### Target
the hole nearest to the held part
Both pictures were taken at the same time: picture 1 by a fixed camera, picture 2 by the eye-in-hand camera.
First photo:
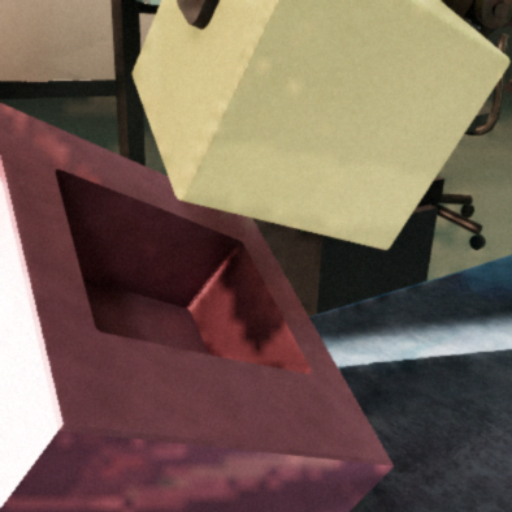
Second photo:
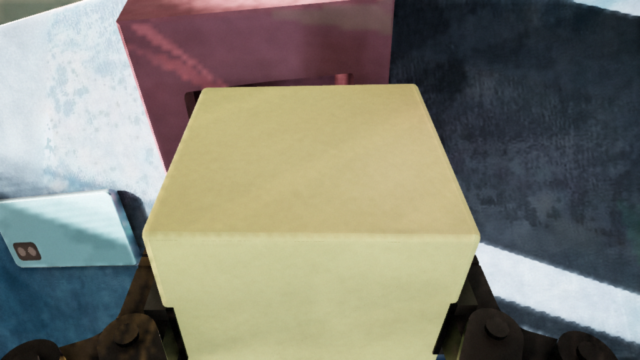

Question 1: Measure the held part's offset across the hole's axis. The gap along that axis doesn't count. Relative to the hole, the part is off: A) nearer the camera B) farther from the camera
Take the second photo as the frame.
A
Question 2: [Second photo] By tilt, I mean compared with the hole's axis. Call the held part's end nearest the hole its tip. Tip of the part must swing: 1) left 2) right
1
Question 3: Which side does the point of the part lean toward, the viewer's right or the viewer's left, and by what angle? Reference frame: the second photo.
The viewer's right, 9°
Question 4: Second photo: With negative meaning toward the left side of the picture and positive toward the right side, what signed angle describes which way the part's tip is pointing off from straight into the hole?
+9°
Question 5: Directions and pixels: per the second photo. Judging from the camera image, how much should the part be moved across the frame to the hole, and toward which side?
10.9 mm toward the left
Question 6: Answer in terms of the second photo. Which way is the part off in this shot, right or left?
It's off to the right.
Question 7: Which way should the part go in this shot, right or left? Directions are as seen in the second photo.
It should go left.
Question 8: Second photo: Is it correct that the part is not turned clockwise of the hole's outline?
No
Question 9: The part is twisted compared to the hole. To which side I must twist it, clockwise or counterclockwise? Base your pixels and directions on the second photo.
Counterclockwise
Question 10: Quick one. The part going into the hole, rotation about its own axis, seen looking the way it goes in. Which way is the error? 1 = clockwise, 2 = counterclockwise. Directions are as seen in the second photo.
1
